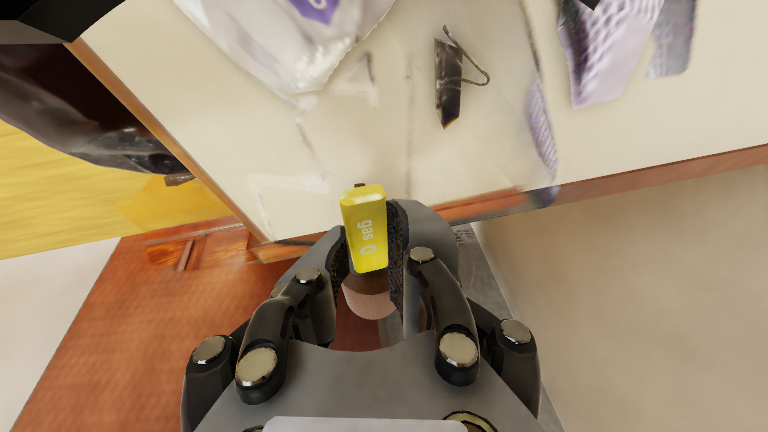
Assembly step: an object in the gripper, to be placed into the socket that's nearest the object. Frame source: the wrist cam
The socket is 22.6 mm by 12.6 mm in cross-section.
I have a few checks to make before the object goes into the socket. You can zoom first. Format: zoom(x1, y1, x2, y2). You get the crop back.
zoom(310, 160, 450, 300)
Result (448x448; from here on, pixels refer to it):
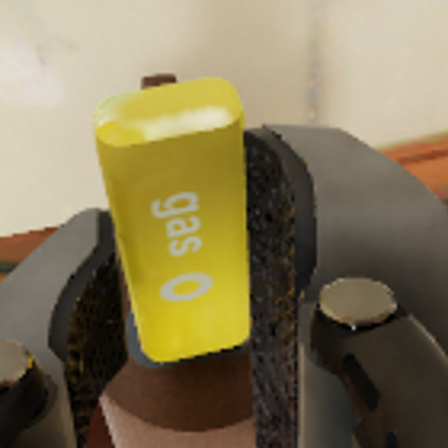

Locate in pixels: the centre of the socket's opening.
(196, 325)

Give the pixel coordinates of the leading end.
(195, 333)

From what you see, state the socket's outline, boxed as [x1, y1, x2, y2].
[138, 293, 254, 360]

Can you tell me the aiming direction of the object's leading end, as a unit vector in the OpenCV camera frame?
[0.03, 0.65, 0.76]

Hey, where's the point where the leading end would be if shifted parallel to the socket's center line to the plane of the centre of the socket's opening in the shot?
(196, 337)

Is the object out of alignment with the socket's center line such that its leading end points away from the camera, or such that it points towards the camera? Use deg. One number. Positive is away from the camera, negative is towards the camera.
-3

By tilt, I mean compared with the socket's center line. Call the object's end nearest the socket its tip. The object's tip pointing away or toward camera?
toward

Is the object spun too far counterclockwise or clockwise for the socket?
Counterclockwise

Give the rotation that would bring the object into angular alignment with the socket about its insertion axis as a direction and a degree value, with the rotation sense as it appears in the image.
clockwise 4 deg

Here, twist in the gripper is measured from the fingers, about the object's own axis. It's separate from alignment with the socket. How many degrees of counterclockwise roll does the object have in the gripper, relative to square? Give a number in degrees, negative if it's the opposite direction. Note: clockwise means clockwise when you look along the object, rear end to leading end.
10

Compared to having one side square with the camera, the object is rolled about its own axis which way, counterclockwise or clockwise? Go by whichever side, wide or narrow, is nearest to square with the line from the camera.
Counterclockwise

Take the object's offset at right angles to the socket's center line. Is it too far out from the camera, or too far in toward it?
Too far in toward the camera, 2.6 mm.

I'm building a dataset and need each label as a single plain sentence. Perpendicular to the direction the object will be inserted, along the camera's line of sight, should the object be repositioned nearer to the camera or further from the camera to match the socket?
It should be repositioned further from the camera.
